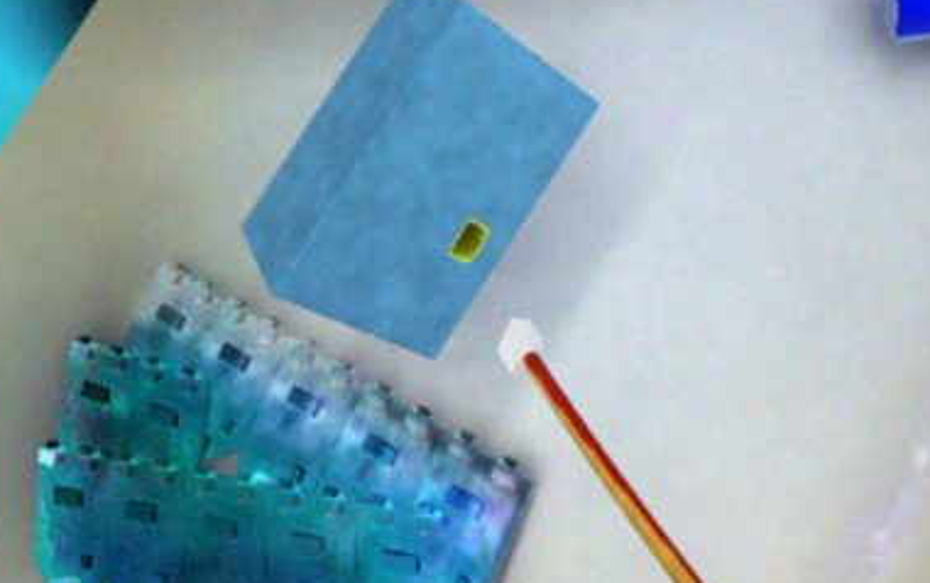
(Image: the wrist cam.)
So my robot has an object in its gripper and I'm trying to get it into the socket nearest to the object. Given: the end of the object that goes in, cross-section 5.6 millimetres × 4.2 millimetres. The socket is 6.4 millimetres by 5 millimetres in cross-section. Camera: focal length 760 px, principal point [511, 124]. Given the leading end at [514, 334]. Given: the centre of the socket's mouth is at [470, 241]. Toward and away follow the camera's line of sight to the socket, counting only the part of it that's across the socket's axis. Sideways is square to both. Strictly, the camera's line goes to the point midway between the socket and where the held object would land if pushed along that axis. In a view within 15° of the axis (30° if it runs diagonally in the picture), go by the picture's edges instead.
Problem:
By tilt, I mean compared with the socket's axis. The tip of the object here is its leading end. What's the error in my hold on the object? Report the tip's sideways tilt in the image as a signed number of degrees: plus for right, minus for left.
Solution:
9°

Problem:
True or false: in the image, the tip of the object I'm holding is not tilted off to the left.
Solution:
True

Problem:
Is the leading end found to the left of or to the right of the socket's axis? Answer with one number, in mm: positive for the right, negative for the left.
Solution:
-5.1

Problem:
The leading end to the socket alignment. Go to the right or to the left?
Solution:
Right

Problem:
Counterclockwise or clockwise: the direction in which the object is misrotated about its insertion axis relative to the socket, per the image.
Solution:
counterclockwise

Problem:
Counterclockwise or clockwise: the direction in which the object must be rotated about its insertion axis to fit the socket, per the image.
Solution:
clockwise

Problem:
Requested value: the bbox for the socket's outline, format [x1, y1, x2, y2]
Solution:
[450, 221, 486, 259]

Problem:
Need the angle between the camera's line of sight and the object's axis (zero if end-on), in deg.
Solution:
44

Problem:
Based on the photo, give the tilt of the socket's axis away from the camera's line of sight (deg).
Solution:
36

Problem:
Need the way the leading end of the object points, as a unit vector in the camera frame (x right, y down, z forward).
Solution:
[-0.35, -0.39, 0.85]

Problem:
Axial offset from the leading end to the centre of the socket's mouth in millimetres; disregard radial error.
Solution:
28.1 mm

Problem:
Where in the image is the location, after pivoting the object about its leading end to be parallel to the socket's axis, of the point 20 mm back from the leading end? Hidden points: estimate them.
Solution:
[594, 421]

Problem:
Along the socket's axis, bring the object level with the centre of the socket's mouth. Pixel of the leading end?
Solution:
[436, 249]

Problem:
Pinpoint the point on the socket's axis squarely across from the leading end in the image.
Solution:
[553, 322]
